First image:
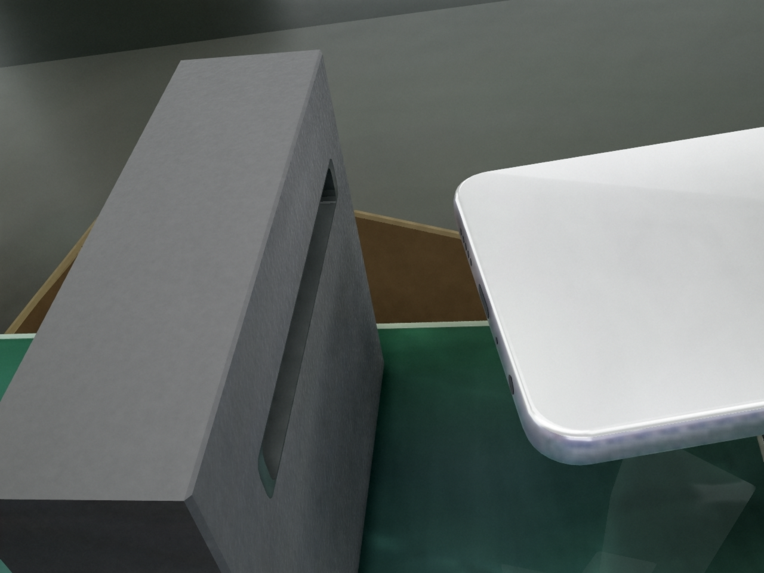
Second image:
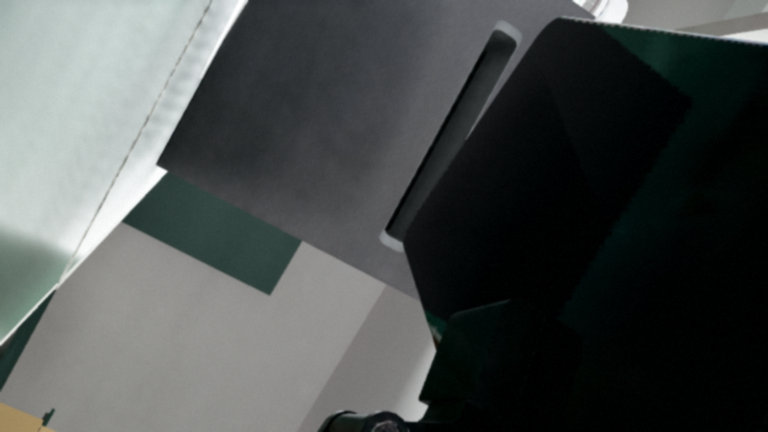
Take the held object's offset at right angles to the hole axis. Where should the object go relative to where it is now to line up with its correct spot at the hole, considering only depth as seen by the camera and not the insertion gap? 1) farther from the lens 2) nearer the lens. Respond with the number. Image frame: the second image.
1

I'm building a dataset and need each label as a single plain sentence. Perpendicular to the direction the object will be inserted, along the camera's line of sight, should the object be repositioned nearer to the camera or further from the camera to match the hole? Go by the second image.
It should be repositioned further from the camera.

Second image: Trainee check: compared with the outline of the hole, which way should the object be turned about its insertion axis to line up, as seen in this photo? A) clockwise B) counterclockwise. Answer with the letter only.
B

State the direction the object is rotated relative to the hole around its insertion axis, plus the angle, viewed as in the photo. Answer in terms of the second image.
clockwise, 2°

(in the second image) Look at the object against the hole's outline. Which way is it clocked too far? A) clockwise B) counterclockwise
A

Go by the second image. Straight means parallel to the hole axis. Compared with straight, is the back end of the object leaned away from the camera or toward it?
Toward the camera

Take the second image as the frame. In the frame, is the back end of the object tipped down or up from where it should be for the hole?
down

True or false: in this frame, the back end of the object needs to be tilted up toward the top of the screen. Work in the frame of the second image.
True
